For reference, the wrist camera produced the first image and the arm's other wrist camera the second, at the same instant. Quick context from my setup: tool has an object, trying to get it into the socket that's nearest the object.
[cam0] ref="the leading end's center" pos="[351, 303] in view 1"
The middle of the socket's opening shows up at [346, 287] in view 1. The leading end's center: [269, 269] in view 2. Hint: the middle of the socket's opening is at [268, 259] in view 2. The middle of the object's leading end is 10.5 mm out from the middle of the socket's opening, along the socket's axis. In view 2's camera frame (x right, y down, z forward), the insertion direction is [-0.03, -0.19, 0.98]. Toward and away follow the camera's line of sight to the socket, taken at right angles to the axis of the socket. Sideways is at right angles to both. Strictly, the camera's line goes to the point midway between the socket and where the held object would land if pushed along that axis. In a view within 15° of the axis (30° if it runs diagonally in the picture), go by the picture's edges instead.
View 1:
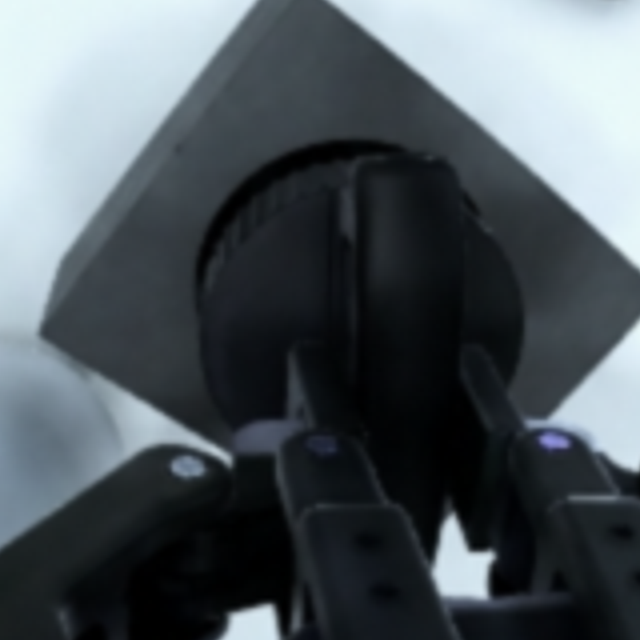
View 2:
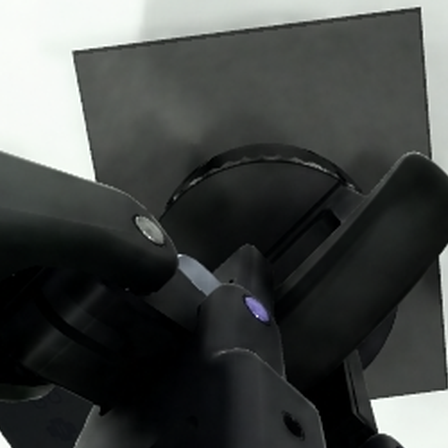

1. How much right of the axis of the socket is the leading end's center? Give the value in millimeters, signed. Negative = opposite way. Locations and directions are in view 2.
0

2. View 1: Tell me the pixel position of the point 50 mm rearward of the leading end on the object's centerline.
[387, 410]

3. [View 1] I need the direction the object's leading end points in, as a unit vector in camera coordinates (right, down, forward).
[-0.01, -0.41, 0.91]

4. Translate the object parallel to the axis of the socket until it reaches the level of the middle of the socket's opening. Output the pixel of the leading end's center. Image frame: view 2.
[268, 261]

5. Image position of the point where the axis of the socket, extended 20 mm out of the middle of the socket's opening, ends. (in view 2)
[270, 274]

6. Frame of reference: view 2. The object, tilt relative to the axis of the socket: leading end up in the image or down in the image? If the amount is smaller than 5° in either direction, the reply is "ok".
ok

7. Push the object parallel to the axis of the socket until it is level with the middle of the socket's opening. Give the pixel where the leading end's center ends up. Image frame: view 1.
[344, 284]

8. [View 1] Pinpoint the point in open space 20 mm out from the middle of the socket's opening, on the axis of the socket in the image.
[360, 323]
